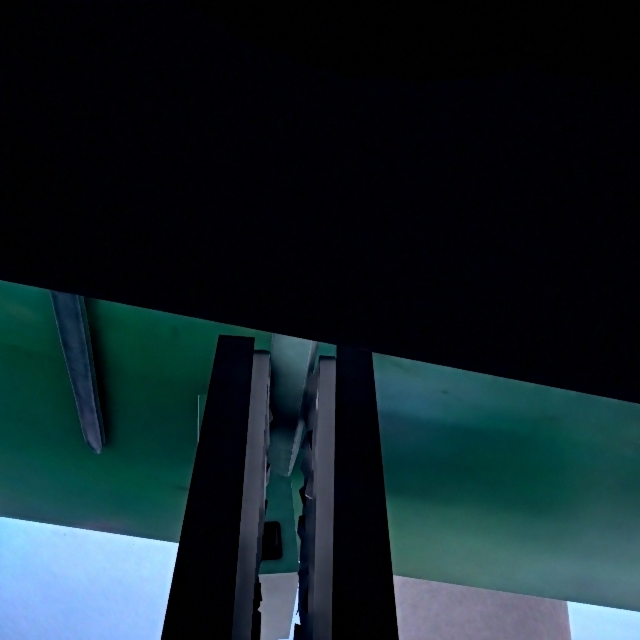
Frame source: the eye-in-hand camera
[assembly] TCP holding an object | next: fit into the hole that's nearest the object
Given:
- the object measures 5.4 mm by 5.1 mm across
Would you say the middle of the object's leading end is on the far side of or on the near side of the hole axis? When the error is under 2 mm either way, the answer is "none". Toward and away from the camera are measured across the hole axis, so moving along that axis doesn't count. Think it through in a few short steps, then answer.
Leading end at (278, 459), hole at (261, 540)
Gap along the axis ≈ 27.7 mm
Pushed straight in, it lands at (270, 544)
Its miss has a component of 3.2 px to the near side
Scale that way ≈ 5.11 px/mm
Offset = 3.2 / 5.11 = 0.6 mm
So: none
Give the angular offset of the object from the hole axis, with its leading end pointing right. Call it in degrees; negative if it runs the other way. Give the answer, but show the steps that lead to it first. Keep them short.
Leading end at (278, 459)
20 mm back along its center line: (289, 384)
If it were straight, that would be at (286, 375)
The difference has a component of 3.5 px right
At about 7.46 px/mm, that's 3.5 / 7.46 = 0.5 mm
Its rear end leans asin(0.5 / 20) = 1° that way, so its leading end points left
So: -1
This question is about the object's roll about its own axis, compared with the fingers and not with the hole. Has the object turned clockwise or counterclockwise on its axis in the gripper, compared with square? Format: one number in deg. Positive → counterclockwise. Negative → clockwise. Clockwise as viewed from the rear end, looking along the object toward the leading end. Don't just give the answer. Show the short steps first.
Across its leading end, its midline runs from (262, 454) to (294, 463)
Square in the fingers, that would run from (262, 458) to (295, 459)
So it's rolled about 16° clockwise
So: -16
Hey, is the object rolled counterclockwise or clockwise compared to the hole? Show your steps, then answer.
Across its leading end, its midline runs from (262, 454) to (294, 463)
Matched to the hole, that would run from (262, 459) to (295, 458)
So it's rolled about 21° clockwise
So: Clockwise
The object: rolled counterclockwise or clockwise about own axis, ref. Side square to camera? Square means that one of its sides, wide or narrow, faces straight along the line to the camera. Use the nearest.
Clockwise
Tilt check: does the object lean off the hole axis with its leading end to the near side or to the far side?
Far side
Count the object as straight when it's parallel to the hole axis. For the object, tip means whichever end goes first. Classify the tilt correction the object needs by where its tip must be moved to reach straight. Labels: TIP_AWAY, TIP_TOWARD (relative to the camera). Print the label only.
TIP_TOWARD
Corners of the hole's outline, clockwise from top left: (245, 526), (276, 524), (278, 555), (246, 557)
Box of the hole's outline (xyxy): [245, 524, 278, 557]
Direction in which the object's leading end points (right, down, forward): [-0.12, 0.64, 0.76]
